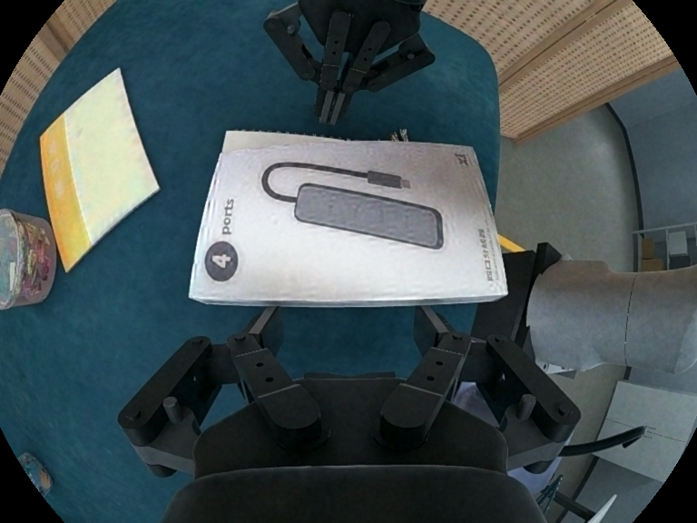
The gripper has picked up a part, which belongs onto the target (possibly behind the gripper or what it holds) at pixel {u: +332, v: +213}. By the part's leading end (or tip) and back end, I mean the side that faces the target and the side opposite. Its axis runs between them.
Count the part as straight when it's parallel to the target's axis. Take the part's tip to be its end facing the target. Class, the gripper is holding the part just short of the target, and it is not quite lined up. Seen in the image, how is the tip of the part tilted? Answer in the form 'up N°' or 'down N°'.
down 15°
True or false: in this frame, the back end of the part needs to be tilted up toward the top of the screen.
False
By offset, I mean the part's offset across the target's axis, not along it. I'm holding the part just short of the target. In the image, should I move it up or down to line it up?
up
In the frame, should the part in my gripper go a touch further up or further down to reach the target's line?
up
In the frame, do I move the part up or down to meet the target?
up
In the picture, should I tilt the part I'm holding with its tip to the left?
Yes
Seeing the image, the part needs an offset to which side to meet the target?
The left
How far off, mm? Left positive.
-1.7 mm
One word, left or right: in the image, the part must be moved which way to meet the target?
left
